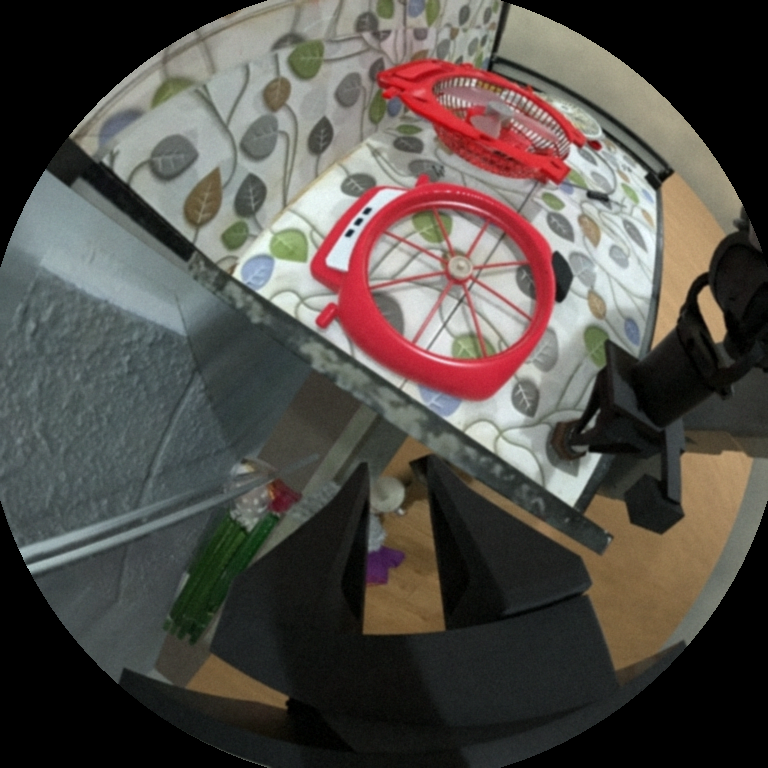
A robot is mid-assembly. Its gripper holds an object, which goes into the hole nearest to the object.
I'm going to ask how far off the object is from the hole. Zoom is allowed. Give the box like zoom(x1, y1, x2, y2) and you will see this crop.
zoom(540, 400, 640, 500)
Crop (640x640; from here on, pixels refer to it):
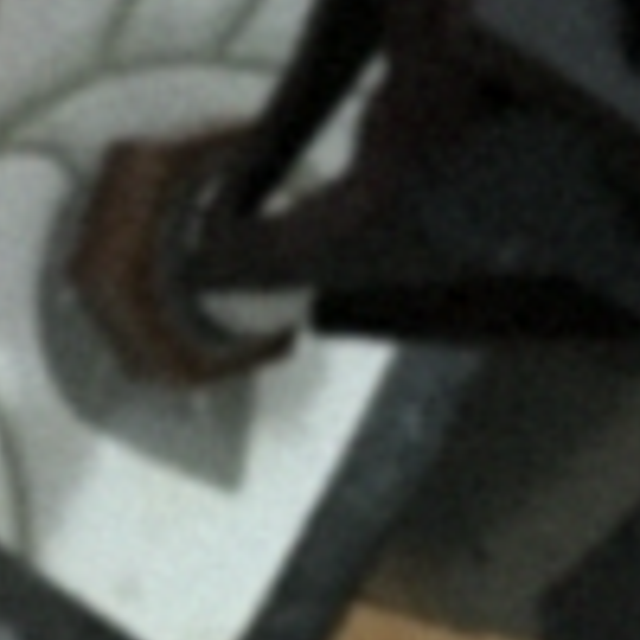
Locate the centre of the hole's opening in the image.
(234, 253)
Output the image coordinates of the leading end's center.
(260, 239)
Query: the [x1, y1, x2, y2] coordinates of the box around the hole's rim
[163, 160, 300, 346]
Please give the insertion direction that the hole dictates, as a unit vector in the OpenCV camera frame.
[0.03, 0.10, 0.99]
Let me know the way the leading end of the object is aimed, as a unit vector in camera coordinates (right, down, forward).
[0.16, 0.04, 0.99]
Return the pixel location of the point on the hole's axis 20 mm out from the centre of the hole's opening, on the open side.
(306, 263)
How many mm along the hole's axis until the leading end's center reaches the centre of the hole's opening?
4.3 mm
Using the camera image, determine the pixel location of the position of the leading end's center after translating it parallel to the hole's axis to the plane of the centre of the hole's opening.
(245, 237)
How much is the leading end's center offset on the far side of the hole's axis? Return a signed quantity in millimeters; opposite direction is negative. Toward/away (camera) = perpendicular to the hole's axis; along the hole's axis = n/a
2.1
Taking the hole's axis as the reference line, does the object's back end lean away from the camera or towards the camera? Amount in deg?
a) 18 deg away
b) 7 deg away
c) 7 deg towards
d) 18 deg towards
c
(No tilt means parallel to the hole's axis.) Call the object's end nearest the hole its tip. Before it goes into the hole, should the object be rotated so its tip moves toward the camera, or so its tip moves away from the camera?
It should be rotated so its tip moves toward the camera.
